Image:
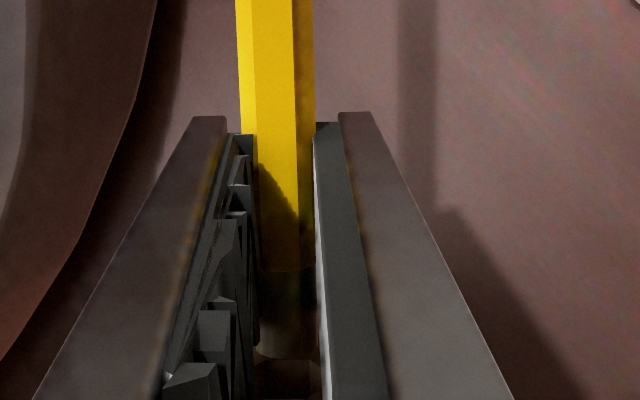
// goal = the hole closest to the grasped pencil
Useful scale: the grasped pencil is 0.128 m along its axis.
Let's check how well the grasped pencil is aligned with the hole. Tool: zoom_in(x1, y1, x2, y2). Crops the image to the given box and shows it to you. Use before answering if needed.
zoom_in(120, 30, 490, 400)
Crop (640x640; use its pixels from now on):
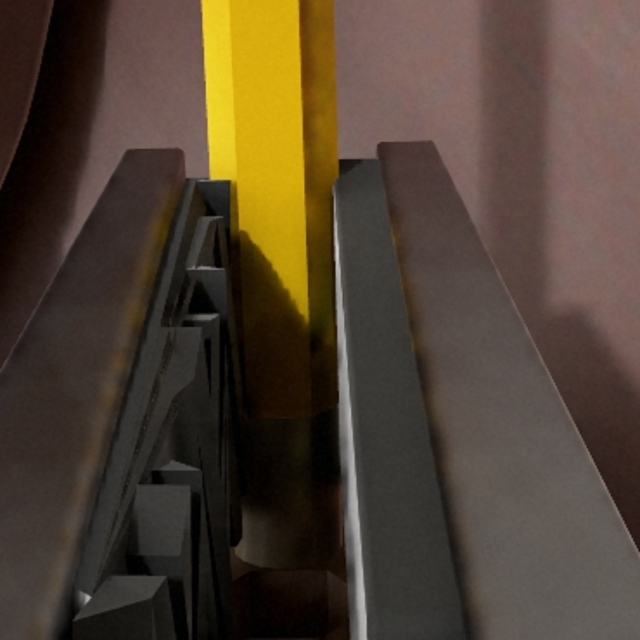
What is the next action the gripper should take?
Shift the grasped pencil 4 mm towards the camera. Then slide it straight in.
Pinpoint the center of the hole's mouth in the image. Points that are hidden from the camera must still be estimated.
(284, 602)
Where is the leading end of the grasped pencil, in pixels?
(288, 545)
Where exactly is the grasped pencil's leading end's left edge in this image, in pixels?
(234, 548)
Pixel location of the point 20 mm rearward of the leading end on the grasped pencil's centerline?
(277, 249)
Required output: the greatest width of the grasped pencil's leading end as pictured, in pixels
107
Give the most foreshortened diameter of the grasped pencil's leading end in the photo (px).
44
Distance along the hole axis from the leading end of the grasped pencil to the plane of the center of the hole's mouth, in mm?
2 mm
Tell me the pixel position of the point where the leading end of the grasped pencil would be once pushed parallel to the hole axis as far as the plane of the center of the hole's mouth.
(289, 573)
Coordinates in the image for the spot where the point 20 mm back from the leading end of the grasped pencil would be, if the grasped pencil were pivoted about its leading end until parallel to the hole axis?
(279, 249)
